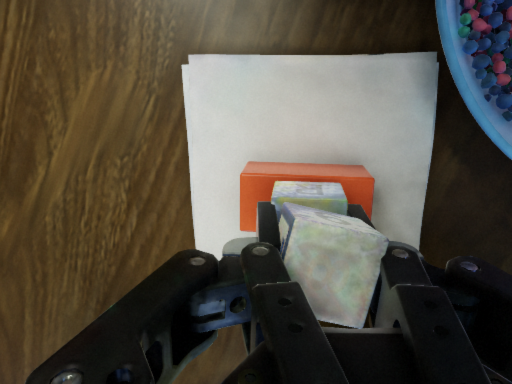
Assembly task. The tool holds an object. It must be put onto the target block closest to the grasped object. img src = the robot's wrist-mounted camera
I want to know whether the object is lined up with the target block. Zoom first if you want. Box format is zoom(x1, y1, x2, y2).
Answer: zoom(210, 180, 380, 350)
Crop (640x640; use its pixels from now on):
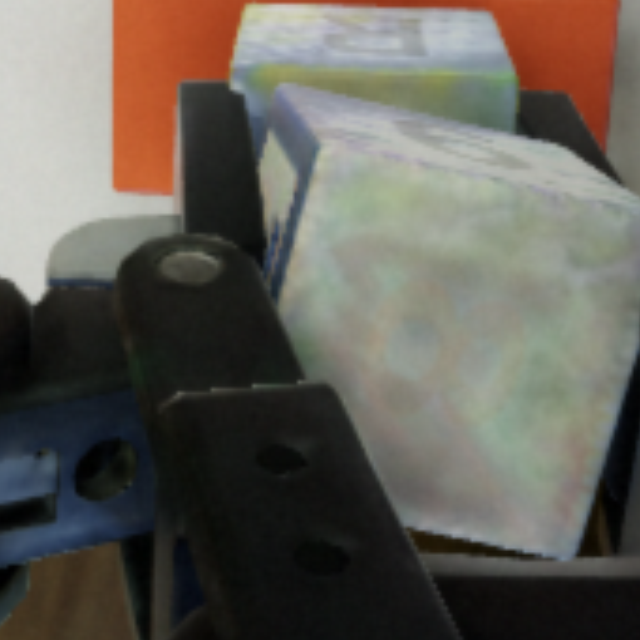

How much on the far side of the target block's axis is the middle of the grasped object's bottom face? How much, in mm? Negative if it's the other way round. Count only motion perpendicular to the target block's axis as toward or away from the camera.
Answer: 2

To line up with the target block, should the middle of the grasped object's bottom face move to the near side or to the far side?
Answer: near side

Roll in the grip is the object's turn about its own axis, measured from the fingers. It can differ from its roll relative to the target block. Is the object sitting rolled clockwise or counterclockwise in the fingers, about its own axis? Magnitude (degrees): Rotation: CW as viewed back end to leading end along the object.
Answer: clockwise, 12 degrees

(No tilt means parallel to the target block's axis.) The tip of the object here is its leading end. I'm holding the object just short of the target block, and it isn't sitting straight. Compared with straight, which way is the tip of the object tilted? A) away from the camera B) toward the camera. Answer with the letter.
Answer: A

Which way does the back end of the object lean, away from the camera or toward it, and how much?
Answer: Toward the camera, 5 degrees.

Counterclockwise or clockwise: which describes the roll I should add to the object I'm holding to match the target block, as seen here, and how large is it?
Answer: Counterclockwise, 14°.

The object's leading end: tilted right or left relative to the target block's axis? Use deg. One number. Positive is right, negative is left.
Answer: -8

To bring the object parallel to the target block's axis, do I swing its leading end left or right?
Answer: right
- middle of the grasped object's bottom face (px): (383, 255)
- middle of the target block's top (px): (368, 206)
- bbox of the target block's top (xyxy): [223, 65, 522, 344]
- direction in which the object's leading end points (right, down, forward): [-0.04, -0.14, 0.99]
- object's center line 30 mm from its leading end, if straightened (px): (397, 396)
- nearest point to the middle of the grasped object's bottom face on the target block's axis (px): (371, 239)
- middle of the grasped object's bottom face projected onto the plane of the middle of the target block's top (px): (379, 222)
